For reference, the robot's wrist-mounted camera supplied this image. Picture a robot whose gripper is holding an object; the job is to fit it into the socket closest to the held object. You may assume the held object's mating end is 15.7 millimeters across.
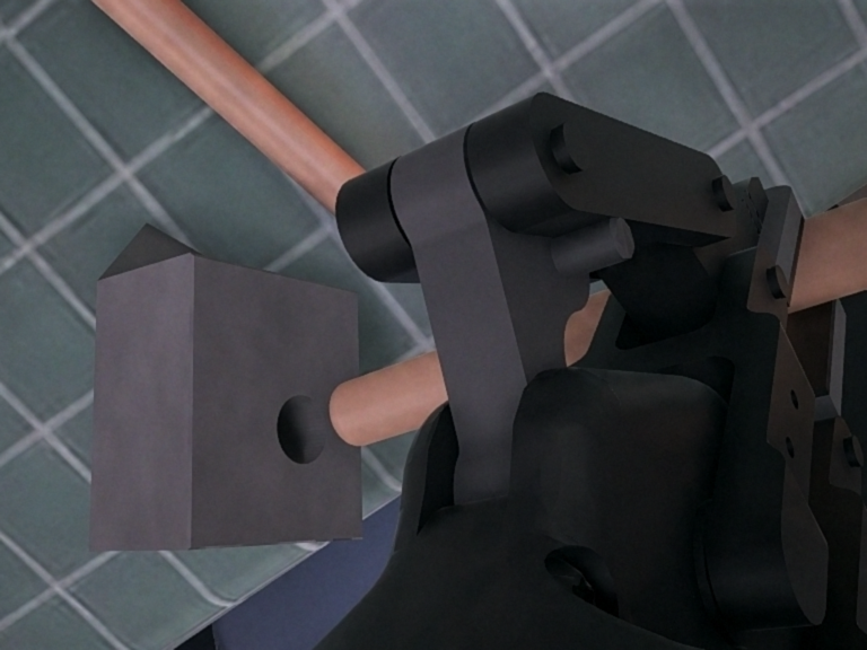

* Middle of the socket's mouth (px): [302, 429]
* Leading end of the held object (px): [344, 417]
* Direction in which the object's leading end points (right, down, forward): [-0.82, 0.31, 0.48]
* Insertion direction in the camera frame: [-0.79, 0.15, 0.60]
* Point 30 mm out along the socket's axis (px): [395, 418]
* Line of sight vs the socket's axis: 45°
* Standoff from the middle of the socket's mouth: 12.3 mm
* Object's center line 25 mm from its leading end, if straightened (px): [426, 406]
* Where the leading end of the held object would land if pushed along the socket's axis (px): [307, 421]

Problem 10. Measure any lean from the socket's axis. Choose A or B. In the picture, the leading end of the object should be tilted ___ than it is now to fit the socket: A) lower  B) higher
B

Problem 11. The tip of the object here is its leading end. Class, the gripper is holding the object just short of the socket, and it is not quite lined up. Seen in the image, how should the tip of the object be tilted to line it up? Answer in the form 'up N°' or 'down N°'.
up 9°

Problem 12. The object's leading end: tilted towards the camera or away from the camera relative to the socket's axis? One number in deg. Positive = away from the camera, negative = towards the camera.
-7

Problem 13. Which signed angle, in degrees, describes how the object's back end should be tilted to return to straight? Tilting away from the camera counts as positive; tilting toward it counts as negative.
-7°

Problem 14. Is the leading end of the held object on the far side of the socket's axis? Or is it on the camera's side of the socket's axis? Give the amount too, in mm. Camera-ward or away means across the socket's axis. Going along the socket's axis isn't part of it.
2.2 mm to the far side
